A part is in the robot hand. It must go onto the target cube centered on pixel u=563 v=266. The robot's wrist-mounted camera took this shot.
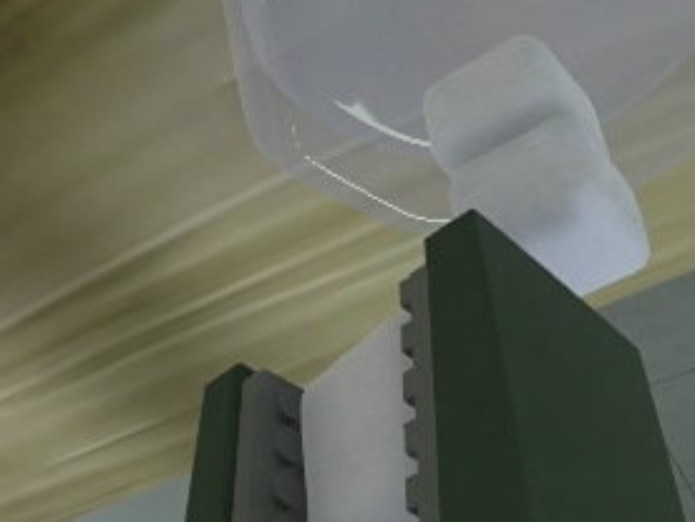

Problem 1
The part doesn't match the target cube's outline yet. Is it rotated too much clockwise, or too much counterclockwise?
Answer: It's rotated too much counterclockwise.
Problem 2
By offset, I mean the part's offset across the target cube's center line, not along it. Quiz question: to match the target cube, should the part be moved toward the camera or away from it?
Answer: Away from it
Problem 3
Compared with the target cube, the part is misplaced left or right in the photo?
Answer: Left
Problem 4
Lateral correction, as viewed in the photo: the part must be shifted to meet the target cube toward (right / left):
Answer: Right
